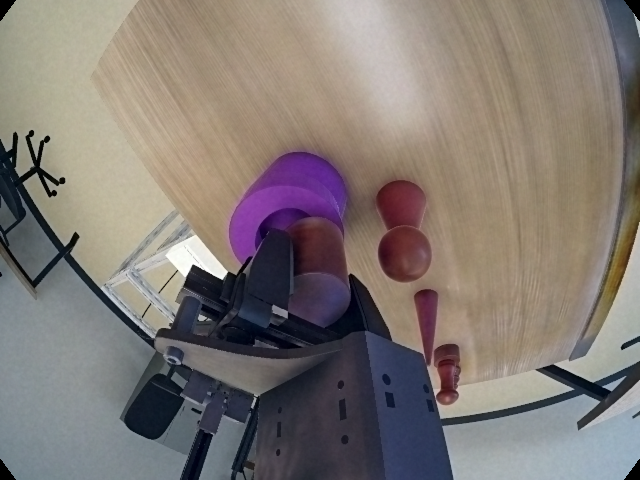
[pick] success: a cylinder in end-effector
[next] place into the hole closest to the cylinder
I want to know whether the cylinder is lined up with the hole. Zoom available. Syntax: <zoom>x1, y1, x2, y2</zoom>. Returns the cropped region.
<zoom>160, 180, 380, 400</zoom>
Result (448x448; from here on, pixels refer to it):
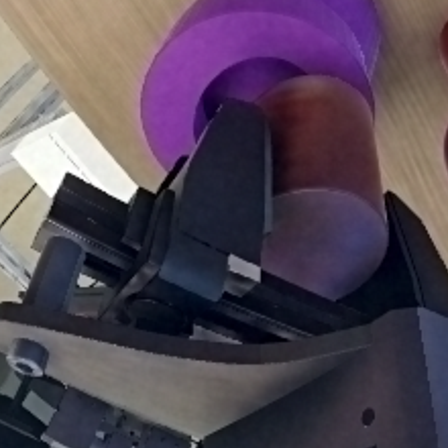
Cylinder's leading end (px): [302, 139]

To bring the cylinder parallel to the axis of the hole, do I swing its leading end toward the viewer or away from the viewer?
Away

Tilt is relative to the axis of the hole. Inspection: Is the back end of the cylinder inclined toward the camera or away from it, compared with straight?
The back end is inclined 5.8° away from the camera.

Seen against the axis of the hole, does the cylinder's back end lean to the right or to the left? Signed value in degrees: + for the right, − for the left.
-0.5
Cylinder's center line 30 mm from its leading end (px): [300, 224]

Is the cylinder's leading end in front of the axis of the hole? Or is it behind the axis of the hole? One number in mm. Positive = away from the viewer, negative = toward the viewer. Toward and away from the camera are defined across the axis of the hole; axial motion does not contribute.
-4
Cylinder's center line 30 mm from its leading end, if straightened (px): [302, 215]
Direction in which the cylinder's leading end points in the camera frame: [-0.02, -0.60, 0.80]
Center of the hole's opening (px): [256, 122]
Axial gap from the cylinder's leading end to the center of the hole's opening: 13 mm
